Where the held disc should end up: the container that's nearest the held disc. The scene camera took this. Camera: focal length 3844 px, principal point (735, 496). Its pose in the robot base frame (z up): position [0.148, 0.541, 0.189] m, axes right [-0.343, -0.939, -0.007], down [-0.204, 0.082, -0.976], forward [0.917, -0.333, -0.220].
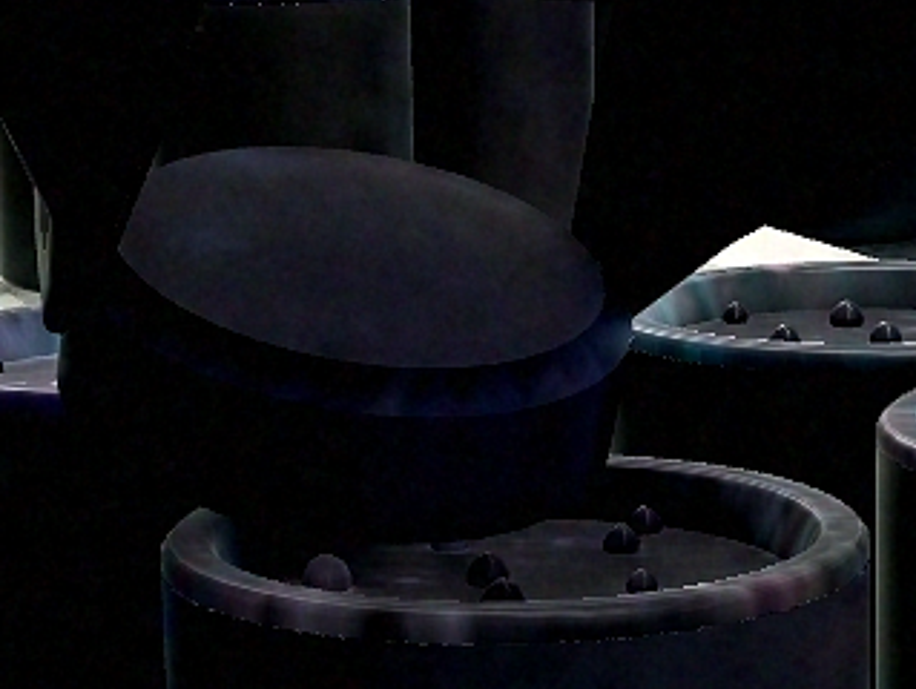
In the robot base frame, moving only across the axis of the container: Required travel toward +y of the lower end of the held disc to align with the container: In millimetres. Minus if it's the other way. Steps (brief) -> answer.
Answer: Move to the right ≈ 18.3 mm, along [-0.26, -0.96, 0.00]
Move further from the camera ≈ -16.1 mm, along [0.96, -0.26, 0.00]
y: 18.3 × -0.96 + -16.1 × -0.26 = -13.4 mm
Final answer: -13.4
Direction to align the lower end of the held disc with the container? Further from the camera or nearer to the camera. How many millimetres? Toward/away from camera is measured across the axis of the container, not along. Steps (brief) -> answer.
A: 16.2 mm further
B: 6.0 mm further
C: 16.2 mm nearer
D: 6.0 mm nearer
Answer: Bottom at (336, 403), container at (516, 525)
Gap along the axis ≈ 9.9 mm
Pushed straight in, it lands at (339, 495)
Its miss has a component of 34.4 px further from the camera
Scale that way ≈ 2.13 px/mm
Offset = 34.4 / 2.13 = 16.2 mm
Final answer: C
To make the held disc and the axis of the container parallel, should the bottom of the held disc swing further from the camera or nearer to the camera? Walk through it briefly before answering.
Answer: If it were straight, the held disc would be seen about 79° from end-on
It's seen about 63° from end-on
Its top leans 79 - 63 = 16° nearer to the camera, so its bottom points further from the camera
Final answer: Nearer
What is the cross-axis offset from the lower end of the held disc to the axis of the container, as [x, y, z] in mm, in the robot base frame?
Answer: [-20.3, -13.4, 0.0]
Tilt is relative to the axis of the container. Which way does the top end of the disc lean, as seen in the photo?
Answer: Right
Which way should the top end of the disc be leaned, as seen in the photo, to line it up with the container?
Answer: Left
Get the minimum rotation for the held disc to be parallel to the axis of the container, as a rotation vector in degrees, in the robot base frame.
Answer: [-6, 18, 0]
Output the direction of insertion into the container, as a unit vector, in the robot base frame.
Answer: [0.00, 0.00, -1.00]
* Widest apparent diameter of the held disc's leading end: 557 px
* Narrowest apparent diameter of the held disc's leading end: 252 px
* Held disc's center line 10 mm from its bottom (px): (349, 319)
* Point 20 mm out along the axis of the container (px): (512, 332)
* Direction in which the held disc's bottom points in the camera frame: [-0.19, 0.87, 0.46]
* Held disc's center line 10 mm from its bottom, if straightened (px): (333, 310)
